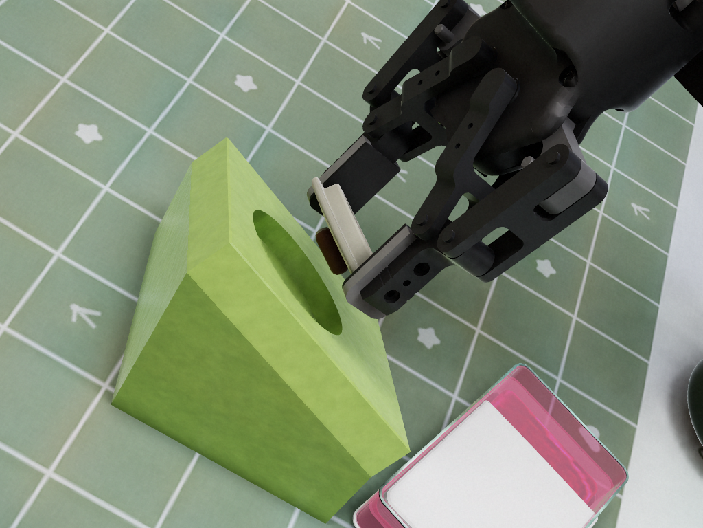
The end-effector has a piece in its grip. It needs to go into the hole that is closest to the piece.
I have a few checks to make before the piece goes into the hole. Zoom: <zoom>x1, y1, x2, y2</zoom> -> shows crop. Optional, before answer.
<zoom>180, 120, 440, 380</zoom>
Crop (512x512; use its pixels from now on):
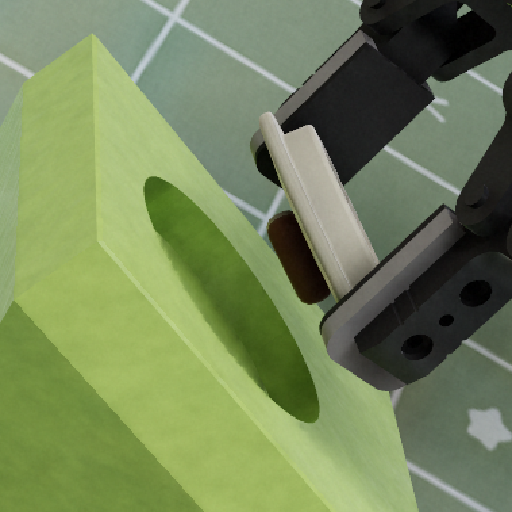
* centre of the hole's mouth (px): [233, 298]
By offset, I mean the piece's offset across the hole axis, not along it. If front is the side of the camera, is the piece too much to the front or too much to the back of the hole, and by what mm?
Too much to the front, 5 mm.
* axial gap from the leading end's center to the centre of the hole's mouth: 14 mm
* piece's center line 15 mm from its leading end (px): [347, 234]
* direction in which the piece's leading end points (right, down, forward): [-0.90, 0.43, 0.04]
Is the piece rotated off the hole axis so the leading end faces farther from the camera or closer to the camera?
closer
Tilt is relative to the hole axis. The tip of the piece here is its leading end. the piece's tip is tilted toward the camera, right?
yes
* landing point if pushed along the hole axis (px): [229, 302]
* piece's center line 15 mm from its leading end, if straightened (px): [340, 225]
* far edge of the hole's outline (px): [259, 281]
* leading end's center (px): [282, 265]
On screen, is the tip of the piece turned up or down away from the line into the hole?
up
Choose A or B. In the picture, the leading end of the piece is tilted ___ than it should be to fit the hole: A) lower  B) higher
B
